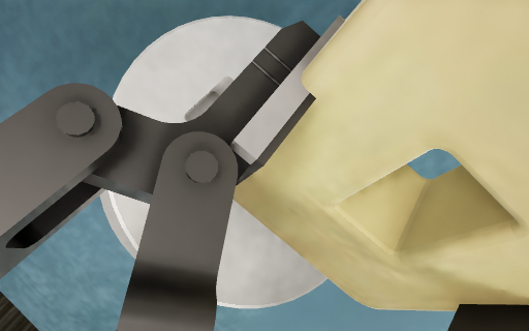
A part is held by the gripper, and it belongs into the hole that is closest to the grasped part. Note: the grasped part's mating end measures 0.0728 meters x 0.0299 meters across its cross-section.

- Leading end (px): (307, 214)
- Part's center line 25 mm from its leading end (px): (346, 199)
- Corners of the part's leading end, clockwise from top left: (263, 130), (383, 236), (352, 301), (217, 188)
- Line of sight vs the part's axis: 31°
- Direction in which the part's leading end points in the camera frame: [-0.39, 0.30, 0.87]
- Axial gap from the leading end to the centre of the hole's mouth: 36.1 mm
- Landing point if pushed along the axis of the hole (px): (263, 216)
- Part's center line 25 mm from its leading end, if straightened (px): (351, 211)

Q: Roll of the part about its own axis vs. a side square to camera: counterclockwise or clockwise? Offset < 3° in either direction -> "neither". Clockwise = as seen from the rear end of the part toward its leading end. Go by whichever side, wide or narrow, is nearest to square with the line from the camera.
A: Counterclockwise

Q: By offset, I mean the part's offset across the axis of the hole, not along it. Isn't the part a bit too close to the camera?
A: Yes

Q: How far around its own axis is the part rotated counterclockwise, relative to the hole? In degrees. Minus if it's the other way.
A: 3

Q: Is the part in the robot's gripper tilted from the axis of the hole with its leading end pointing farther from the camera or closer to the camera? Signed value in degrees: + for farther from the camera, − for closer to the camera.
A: 1
